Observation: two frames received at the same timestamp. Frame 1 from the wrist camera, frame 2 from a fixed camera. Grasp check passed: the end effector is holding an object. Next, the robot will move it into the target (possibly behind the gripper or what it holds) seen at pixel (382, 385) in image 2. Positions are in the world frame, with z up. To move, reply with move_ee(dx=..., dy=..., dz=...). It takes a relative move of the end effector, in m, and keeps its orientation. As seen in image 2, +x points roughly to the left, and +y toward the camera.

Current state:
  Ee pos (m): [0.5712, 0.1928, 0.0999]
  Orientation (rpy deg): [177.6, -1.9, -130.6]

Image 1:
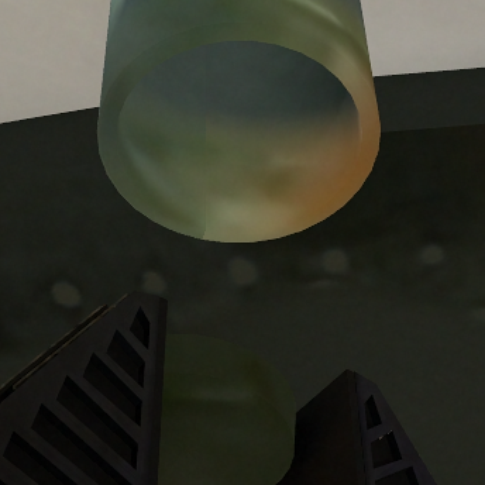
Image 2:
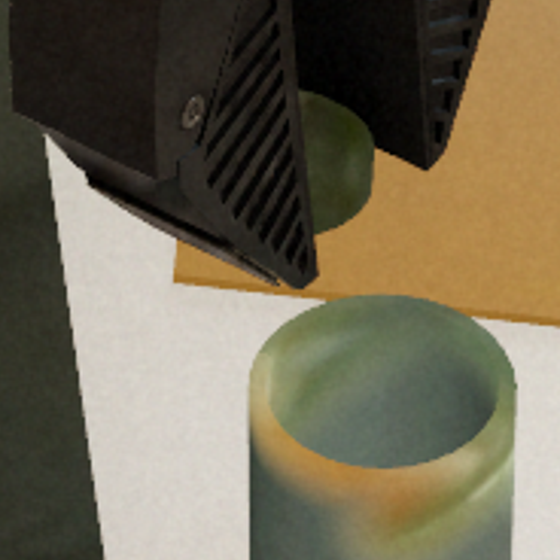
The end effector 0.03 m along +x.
move_ee(dx=0.0300, dy=0.0000, dz=0.0000)
